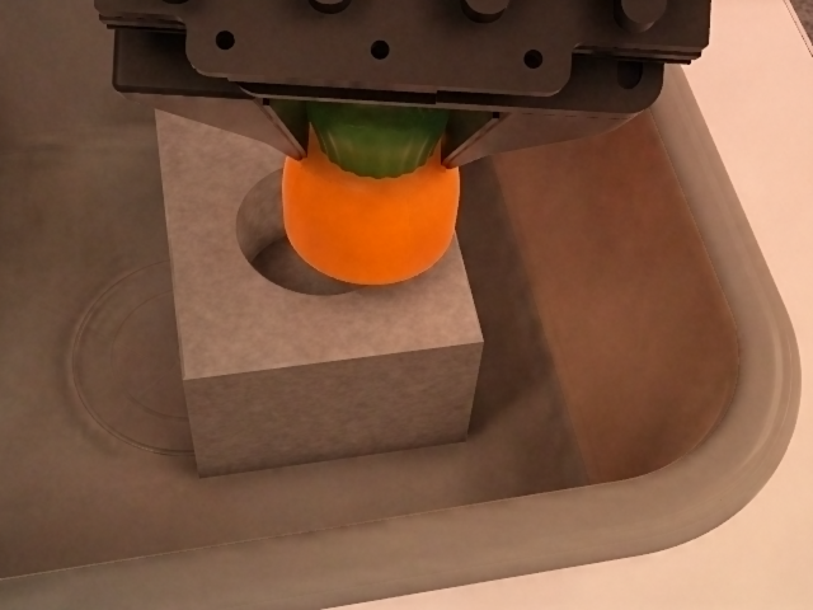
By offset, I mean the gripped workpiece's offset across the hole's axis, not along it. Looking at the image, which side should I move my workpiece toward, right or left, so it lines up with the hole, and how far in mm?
Left, 10.5 mm
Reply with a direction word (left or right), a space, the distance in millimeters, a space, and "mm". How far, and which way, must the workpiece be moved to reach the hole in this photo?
left 10.5 mm
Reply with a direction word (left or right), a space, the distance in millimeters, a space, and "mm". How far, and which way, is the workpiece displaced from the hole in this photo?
right 10.5 mm
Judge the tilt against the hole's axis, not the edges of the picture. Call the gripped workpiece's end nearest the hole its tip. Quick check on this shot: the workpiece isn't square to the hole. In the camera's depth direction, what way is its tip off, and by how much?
Toward the camera, 5°
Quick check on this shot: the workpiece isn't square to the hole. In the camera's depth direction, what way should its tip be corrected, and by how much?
Away from the camera, 5°
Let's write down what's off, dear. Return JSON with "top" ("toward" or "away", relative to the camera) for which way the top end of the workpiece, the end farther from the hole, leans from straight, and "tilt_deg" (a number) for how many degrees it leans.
{"top": "away", "tilt_deg": 5}
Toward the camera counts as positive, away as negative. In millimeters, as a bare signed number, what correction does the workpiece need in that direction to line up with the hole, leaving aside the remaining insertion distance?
-5.3
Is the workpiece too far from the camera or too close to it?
Too close to the camera, by 5.3 mm.
